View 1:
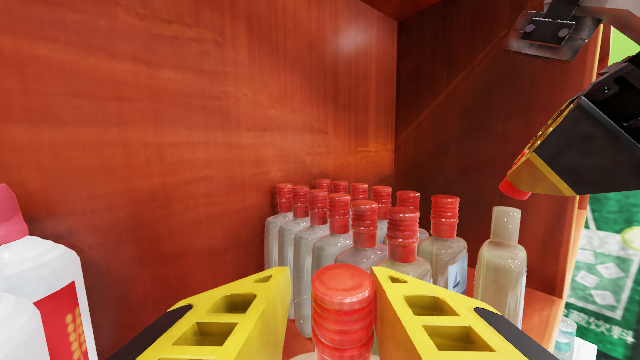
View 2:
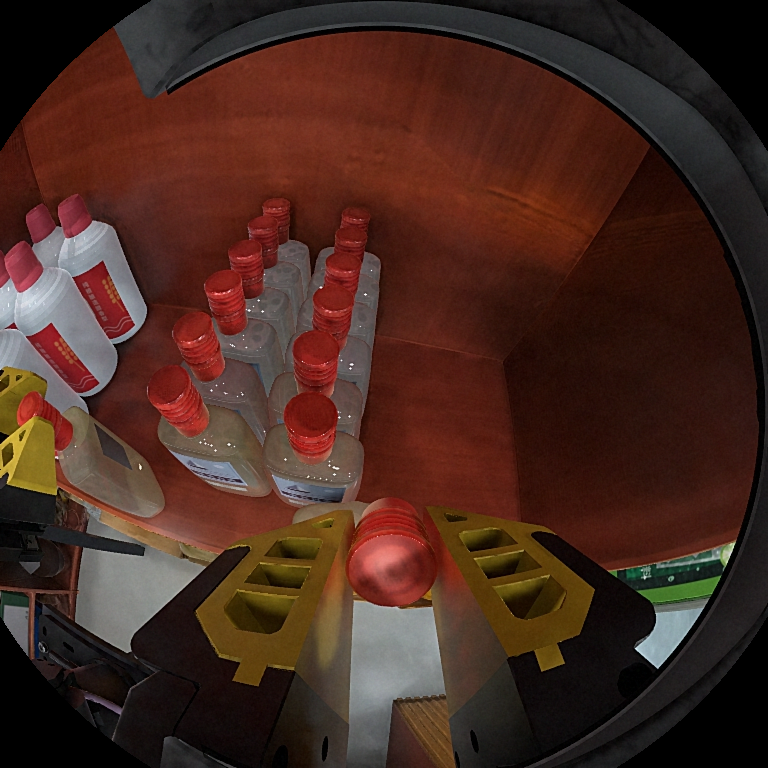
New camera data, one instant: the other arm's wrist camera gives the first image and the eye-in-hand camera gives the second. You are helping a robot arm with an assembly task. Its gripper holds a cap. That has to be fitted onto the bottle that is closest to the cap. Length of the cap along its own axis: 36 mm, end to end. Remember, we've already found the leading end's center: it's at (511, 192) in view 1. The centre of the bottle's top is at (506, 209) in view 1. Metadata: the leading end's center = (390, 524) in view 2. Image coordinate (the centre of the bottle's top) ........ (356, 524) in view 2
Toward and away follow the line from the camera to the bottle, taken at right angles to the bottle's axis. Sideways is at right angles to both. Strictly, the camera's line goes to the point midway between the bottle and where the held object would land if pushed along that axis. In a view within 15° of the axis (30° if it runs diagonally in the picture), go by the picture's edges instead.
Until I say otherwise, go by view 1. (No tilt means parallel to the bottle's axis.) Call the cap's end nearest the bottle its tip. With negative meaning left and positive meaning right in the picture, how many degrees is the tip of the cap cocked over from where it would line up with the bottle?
-24°
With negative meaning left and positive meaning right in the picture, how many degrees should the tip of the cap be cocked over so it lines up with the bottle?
24°
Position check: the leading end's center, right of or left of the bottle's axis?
right
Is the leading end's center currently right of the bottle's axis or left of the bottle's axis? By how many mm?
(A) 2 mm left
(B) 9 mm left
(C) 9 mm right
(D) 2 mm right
D
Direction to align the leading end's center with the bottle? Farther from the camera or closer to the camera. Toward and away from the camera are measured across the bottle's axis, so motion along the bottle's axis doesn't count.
closer
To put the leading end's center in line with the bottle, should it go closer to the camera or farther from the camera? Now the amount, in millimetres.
closer, 10 mm
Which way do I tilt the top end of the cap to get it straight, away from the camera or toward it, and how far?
Away from the camera, 14 degrees
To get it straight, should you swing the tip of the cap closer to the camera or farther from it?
closer
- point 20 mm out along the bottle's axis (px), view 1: (508, 185)
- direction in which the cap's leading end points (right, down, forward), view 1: [-0.14, 0.82, 0.55]
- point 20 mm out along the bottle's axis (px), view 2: (362, 517)
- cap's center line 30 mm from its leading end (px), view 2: (391, 561)
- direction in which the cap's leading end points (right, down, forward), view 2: [0.01, 0.12, 0.99]
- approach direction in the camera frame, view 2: [-0.19, 0.52, 0.83]
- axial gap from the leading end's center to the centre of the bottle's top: 13 mm
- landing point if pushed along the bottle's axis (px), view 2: (383, 528)
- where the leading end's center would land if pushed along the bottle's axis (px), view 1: (510, 206)
